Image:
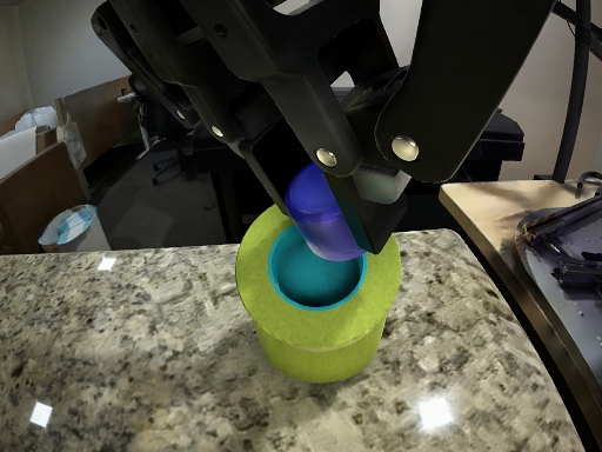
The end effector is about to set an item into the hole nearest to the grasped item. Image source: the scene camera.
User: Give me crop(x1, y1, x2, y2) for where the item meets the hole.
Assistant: crop(220, 90, 460, 330)
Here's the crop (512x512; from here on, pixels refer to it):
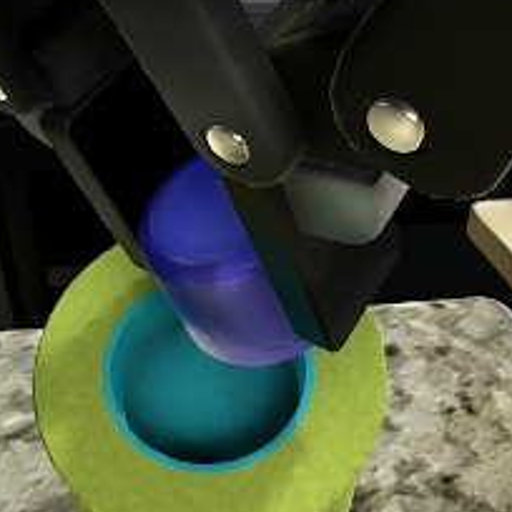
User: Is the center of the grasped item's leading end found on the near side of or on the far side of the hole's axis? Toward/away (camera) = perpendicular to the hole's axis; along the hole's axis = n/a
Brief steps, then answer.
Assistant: Leading end at [266, 290], hole at [207, 367]
Gap along the axis ≈ 8.0 mm
Pushed straight in, it lands at [265, 310]
Its miss has a component of 55.7 px to the far side
Scale that way ≈ 5.04 px/mm
Offset = 55.7 / 5.04 = 11.1 mm
Answer: Far side
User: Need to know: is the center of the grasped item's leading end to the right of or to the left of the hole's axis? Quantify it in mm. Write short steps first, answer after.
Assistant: Leading end at [266, 290], hole at [207, 367]
Gap along the axis ≈ 8.0 mm
Pushed straight in, it lands at [265, 310]
Its miss has a component of 58.8 px right
Scale that way ≈ 5.5 px/mm
Offset = 58.8 / 5.5 = 10.7 mm
Answer: 10.7 mm right
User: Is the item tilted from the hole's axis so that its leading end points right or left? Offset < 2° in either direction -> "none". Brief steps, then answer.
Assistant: Leading end at [266, 290]
20 mm back along its center line: [230, 212]
If it were straight, that would be at [270, 226]
The difference has a component of 39.1 px left
At about 6.66 px/mm, that's 39.1 / 6.66 = 5.9 mm
Its tail end leans asin(5.9 / 20) = 17° that way, so its leading end points right
Answer: Right
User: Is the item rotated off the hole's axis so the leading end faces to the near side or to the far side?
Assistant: Near side
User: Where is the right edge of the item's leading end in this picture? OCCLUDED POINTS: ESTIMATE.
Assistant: [352, 271]
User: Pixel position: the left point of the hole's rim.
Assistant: [110, 368]
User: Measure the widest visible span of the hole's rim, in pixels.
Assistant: 196
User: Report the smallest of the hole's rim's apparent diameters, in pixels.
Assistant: 182
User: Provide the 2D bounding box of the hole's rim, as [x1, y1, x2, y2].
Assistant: [110, 281, 306, 463]
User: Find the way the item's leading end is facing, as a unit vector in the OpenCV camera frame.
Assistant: [0.38, 0.59, 0.71]
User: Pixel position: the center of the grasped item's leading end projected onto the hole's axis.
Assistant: [205, 350]
